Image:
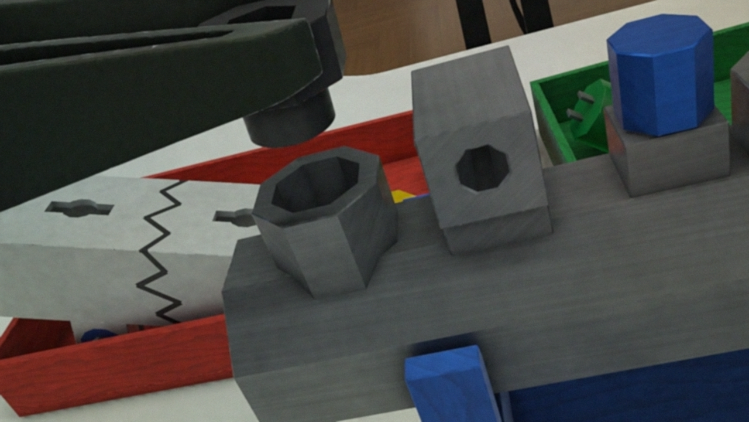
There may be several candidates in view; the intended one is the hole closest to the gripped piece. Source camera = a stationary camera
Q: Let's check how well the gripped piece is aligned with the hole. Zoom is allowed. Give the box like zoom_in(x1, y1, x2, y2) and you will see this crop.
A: zoom_in(110, 0, 450, 340)
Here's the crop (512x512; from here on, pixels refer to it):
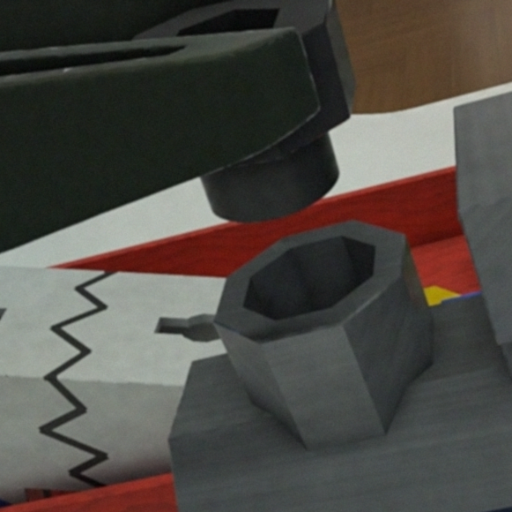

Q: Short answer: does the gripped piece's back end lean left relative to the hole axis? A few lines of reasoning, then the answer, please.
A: Bottom at [275, 189]
20 mm back along its center line: [227, 37]
If it were straight, that would be at [215, 41]
The difference has a component of 11.7 px right
At about 8.66 px/mm, that's 11.7 / 8.66 = 1.4 mm
Its back end leans asin(1.4 / 20) = 4° that way, so its bottom points left
=> No

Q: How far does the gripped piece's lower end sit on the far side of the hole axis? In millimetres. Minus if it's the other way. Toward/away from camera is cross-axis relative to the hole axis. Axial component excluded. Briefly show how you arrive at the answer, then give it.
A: Bottom at [275, 189], hole at [309, 276]
Gap along the axis ≈ 13.5 mm
Pushed straight in, it lands at [310, 277]
Its miss has a component of 1.9 px to the near side
Scale that way ≈ 3.64 px/mm
Offset = 1.9 / 3.64 = 0.5 mm
=> -0.5
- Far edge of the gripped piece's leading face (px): [265, 165]
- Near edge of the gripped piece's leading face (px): [286, 217]
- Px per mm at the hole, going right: 7.6
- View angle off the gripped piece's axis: 66°
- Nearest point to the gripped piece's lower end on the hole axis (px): [274, 188]
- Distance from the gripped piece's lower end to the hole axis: 0.5 mm
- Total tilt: 4°
